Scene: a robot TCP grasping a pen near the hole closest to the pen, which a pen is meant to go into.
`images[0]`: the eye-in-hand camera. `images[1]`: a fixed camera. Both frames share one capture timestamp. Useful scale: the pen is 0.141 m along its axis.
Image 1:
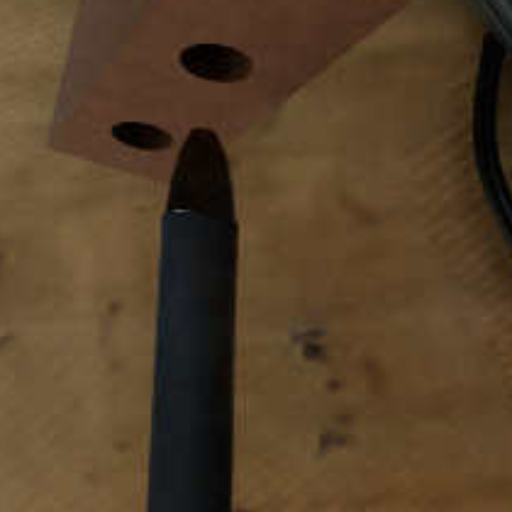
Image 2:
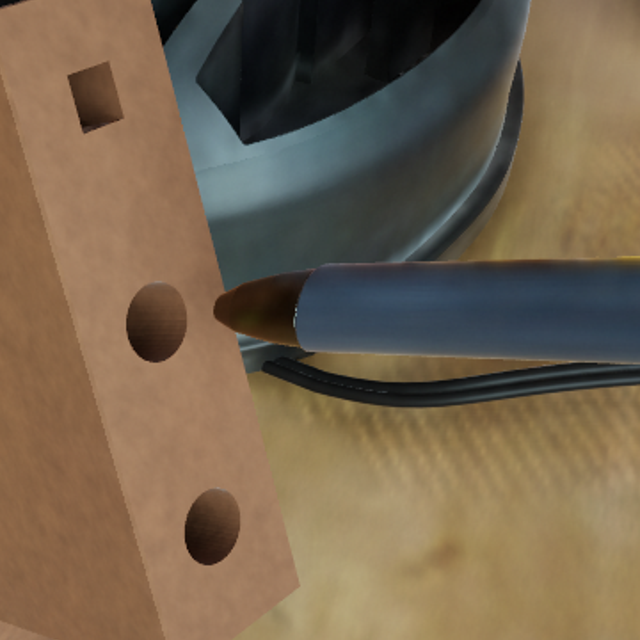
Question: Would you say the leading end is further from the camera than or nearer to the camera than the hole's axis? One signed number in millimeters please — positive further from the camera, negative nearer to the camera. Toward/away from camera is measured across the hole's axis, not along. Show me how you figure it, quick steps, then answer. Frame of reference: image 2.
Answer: Image 2: leading end at (218, 308), hole at (157, 322)
Image 1: leading end at (203, 129), hole at (216, 63)
Let g be the gap along the axis, d the offset away from image 2's camera, and s the offset downward in image 2
s ≈ -1.5 mm
In image 2 it looks 7.0 mm out along the axis: 0.71 g + 0.7 d = 7.0
In image 1 it looks -0.5 mm across the axis (right is positive): 0.75 d - 0.67 s = -0.5
Solving: g = 11.8 mm, d = -2.0 mm
Final answer: -2.0
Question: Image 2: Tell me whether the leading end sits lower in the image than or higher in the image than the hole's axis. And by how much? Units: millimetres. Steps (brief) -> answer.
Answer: Leading end at (218, 308), hole at (157, 322)
Gap along the axis ≈ 11.9 mm
Pushed straight in, it lands at (145, 310)
Its miss has a component of 11.7 px toward the top of the picture
Scale that way ≈ 7.99 px/mm
Offset = 11.7 / 7.99 = 1.5 mm
Final answer: Higher, 1.5 mm
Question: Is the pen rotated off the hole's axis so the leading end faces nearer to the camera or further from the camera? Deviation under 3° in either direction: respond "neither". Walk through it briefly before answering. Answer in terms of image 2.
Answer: Leading end at (218, 308)
30 mm back along its center line: (488, 310)
If it were straight, that would be at (464, 302)
The difference has a component of 27.9 px further from the camera
At about 5.9 px/mm, that's 27.9 / 5.9 = 4.7 mm
Its back end leans asin(4.7 / 30) = 9° that way, so its leading end points nearer to the camera
Final answer: Nearer
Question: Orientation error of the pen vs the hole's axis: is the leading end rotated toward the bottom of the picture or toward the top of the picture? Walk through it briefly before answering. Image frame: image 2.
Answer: Leading end at (218, 308)
30 mm back along its center line: (488, 310)
If it were straight, that would be at (464, 302)
The difference has a component of 9.0 px toward the bottom of the picture
At about 10.47 px/mm, that's 9.0 / 10.47 = 0.9 mm
Its back end leans asin(0.9 / 30) = 2° that way, so its leading end points toward the top of the picture
Final answer: Up
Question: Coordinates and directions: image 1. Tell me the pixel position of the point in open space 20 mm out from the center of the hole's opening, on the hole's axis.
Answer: (198, 192)
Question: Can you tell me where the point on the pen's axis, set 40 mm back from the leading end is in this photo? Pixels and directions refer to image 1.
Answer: (191, 442)
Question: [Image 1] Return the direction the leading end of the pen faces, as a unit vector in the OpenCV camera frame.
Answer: [0.05, -0.95, 0.31]
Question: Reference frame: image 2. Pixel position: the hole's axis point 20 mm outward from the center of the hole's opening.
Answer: (287, 320)
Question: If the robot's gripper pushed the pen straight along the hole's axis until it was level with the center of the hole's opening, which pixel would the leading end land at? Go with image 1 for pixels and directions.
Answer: (214, 54)
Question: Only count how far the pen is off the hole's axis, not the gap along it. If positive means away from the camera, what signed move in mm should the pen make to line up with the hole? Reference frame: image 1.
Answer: +2.4 mm
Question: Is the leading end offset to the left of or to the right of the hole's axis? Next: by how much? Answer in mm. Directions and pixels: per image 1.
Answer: Left, 0.5 mm
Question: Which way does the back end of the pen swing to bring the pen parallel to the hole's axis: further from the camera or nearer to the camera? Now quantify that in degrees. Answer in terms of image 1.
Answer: Nearer, 7°
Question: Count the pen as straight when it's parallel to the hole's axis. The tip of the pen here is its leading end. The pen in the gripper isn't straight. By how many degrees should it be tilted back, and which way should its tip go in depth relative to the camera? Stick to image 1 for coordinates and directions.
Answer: 7°, tip away from the camera
